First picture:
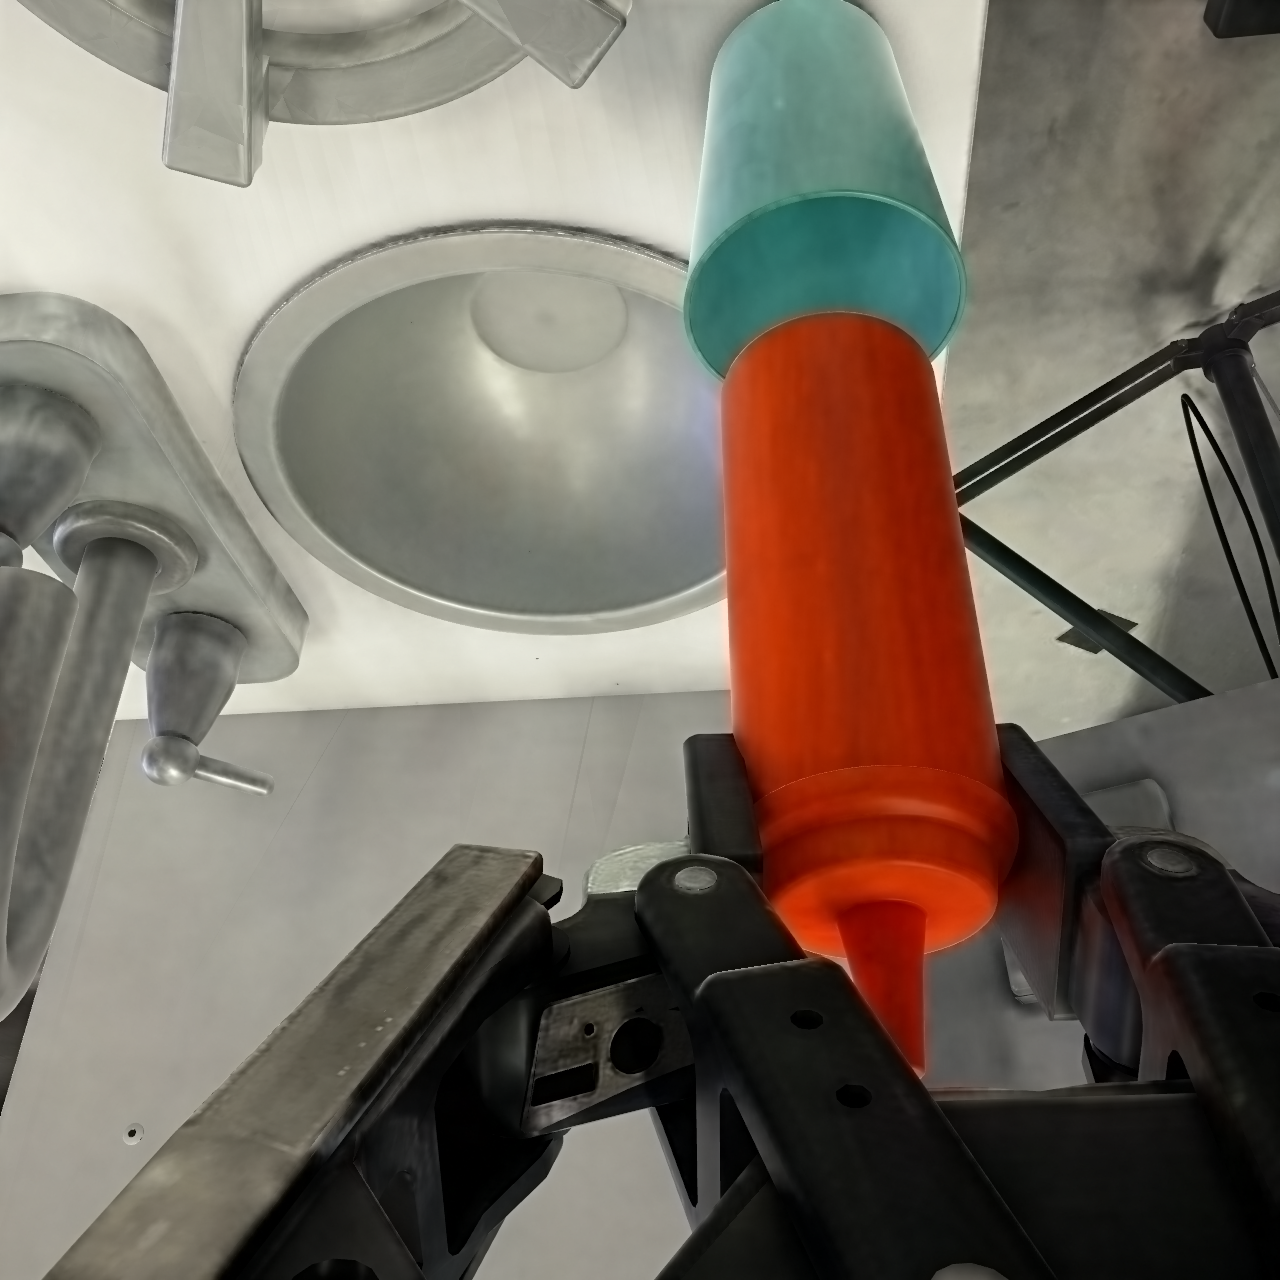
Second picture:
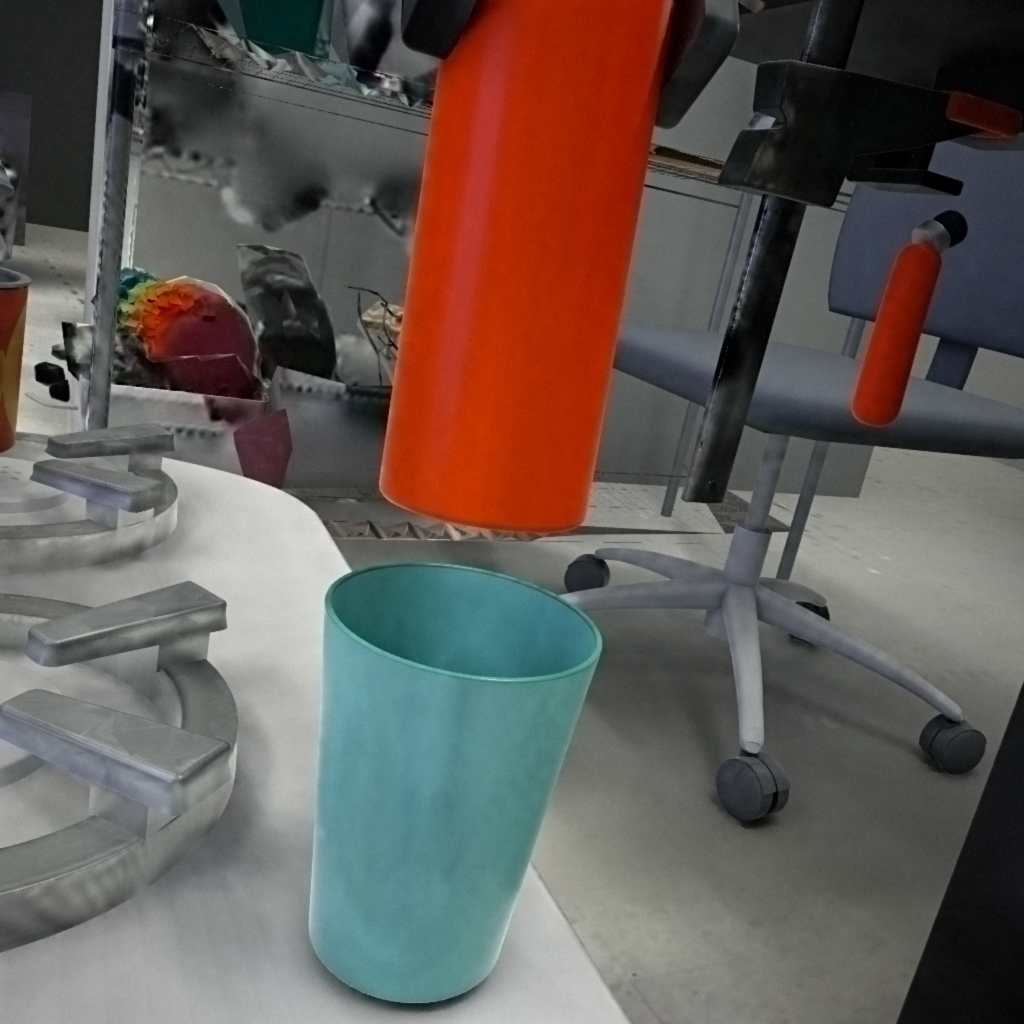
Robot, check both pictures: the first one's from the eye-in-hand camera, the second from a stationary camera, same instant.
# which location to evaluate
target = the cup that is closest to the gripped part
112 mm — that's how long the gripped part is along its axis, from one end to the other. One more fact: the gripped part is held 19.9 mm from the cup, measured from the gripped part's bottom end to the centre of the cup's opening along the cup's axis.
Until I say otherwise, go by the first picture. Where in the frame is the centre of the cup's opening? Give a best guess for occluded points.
x=823, y=310

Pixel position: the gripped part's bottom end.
x=826, y=394

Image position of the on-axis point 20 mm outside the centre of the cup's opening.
x=831, y=394

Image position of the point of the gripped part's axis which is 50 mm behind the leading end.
x=851, y=633

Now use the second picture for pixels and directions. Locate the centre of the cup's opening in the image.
x=465, y=614

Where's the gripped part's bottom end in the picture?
x=482, y=506

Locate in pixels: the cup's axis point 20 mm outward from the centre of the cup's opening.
x=486, y=505

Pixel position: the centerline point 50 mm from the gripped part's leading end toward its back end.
x=530, y=198

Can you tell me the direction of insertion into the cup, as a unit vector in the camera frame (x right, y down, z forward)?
[-0.19, 0.94, 0.28]

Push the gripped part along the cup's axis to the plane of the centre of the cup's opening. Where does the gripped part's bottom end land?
x=461, y=614

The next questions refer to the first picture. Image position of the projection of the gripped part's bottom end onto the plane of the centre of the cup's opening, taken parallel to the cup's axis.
x=818, y=311

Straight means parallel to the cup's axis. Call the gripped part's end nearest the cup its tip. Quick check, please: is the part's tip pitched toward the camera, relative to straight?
No

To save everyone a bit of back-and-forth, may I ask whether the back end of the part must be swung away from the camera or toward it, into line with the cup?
Away

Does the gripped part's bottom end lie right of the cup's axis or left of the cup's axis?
Left

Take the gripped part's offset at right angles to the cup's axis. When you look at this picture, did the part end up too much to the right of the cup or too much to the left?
left

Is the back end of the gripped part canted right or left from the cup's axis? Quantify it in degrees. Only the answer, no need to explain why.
0 degrees

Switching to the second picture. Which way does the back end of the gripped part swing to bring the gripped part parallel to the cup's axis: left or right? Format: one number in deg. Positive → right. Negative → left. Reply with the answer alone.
2

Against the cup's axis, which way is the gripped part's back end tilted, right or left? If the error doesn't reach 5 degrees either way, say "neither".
neither
